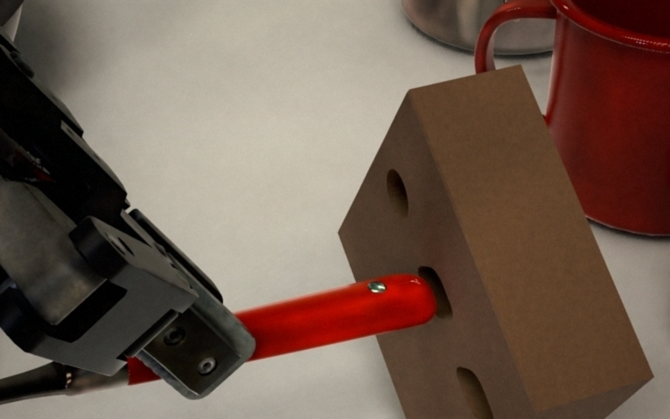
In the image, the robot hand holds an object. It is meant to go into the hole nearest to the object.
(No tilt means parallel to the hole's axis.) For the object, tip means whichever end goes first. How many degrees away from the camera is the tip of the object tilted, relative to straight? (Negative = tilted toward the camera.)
8°
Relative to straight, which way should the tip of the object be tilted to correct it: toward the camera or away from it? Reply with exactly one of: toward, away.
toward
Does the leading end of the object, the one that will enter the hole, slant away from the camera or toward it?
away
